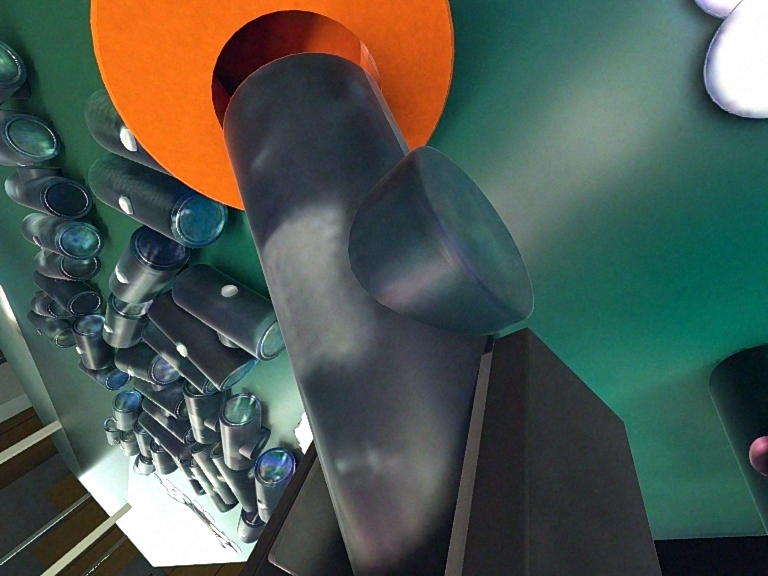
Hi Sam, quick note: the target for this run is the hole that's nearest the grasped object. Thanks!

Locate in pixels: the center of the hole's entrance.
(303, 109)

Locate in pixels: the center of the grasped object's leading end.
(308, 129)

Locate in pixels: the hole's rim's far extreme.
(320, 171)

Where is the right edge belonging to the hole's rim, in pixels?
(382, 92)

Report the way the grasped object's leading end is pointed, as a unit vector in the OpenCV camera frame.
[-0.36, -0.89, 0.27]

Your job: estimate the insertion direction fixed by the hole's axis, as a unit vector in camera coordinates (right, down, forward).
[-0.28, -0.86, 0.43]

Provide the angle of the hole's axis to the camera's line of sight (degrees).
34

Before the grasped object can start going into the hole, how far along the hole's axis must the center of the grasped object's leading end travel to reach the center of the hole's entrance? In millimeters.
13.5 mm

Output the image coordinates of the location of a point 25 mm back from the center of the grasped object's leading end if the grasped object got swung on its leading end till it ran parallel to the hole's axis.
(325, 191)

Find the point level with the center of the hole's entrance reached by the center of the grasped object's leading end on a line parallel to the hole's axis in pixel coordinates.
(300, 101)

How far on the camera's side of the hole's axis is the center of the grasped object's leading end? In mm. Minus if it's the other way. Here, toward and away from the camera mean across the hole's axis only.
2.7

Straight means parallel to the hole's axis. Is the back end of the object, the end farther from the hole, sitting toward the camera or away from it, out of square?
Away from it

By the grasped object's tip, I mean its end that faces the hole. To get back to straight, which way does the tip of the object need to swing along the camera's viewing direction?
Away from the camera

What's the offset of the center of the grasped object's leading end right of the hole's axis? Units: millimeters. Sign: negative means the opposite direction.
-0.3

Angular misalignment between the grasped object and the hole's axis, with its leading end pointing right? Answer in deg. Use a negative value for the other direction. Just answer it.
-5

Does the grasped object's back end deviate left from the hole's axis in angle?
no
